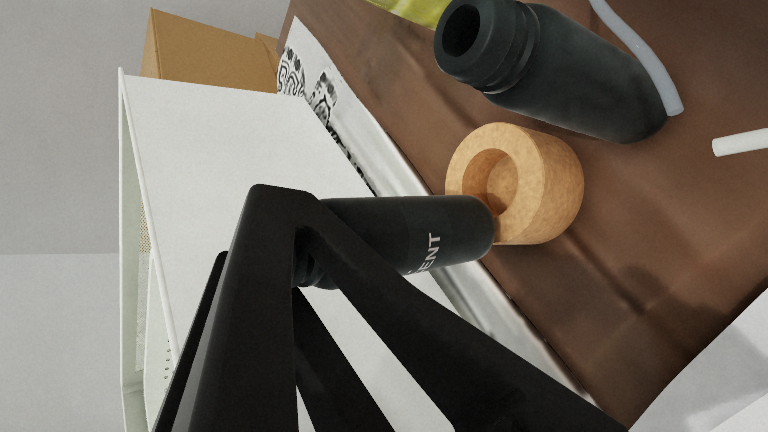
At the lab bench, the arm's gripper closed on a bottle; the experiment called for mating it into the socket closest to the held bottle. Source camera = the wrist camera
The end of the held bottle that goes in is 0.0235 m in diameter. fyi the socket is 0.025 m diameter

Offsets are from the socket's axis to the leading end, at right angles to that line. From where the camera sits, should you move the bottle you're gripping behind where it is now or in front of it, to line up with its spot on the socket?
In front

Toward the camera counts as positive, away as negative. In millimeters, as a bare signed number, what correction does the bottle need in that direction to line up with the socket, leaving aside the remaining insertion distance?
2.7

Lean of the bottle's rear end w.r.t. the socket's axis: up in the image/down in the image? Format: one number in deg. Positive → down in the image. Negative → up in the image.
4.6

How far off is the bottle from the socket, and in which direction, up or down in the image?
16.3 mm down

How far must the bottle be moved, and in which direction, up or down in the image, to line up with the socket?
16.3 mm up

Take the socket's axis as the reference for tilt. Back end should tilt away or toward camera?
away
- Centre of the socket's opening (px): (488, 183)
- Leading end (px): (468, 227)
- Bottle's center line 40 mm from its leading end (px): (387, 237)
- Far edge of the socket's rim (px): (461, 182)
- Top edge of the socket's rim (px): (491, 148)
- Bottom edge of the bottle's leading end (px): (467, 259)
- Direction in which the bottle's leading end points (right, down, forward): [0.73, -0.05, 0.68]
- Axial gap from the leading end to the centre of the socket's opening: 5.0 mm
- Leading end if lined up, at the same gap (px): (478, 182)
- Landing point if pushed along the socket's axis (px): (478, 227)
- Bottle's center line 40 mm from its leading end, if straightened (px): (378, 224)
